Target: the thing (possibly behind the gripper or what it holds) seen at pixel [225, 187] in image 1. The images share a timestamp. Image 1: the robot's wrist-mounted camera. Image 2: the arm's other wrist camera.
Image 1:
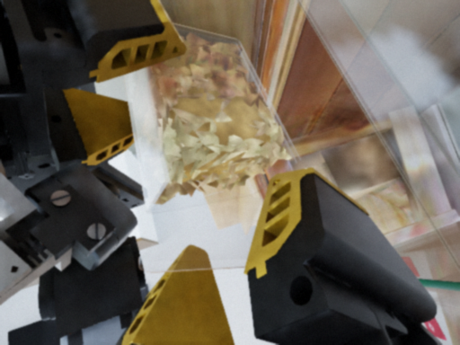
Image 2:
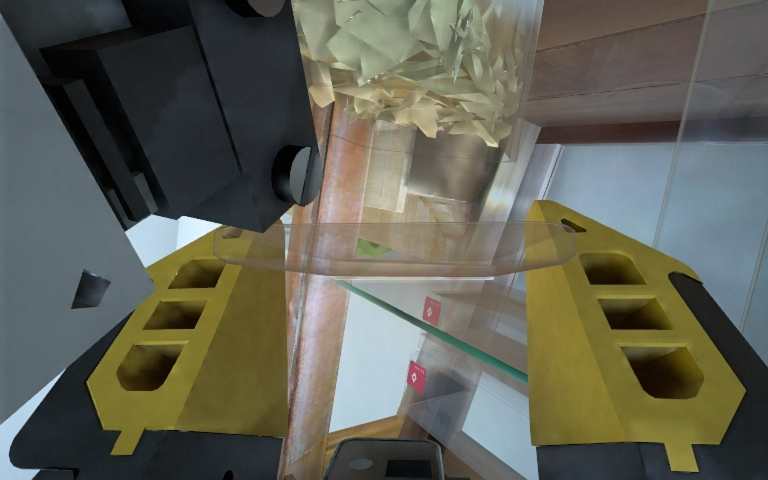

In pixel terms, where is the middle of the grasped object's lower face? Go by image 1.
[241, 235]
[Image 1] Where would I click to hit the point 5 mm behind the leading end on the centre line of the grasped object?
[244, 243]
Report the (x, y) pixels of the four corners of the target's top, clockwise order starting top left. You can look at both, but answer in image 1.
[170, 170], [308, 158], [254, 195], [142, 215]
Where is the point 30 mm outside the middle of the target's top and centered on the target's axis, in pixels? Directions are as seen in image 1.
[240, 231]
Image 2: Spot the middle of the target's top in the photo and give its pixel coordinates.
[392, 132]
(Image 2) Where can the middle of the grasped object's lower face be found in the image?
[401, 249]
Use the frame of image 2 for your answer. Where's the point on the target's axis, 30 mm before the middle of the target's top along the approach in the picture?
[377, 230]
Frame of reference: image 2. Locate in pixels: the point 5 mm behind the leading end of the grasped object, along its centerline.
[401, 267]
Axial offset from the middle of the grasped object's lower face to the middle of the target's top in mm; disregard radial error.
33.2 mm
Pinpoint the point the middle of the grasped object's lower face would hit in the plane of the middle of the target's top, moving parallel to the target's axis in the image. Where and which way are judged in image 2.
[421, 129]
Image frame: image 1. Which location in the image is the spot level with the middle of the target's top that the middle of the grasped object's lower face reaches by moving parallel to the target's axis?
[223, 180]
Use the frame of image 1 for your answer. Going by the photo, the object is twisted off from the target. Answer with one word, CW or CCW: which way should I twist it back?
CCW
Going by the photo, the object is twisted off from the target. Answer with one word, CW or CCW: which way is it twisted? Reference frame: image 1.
CW
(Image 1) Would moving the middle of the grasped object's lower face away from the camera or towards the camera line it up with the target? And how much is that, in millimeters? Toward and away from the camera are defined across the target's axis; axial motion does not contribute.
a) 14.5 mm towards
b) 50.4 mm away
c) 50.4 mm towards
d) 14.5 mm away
d
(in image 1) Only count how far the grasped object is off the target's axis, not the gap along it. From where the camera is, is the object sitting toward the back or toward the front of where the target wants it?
front
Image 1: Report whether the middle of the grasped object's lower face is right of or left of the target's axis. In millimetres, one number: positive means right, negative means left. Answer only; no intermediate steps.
-0.2
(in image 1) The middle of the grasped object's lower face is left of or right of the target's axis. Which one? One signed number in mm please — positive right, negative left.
-0.2
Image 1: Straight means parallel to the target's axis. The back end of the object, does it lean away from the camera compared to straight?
No
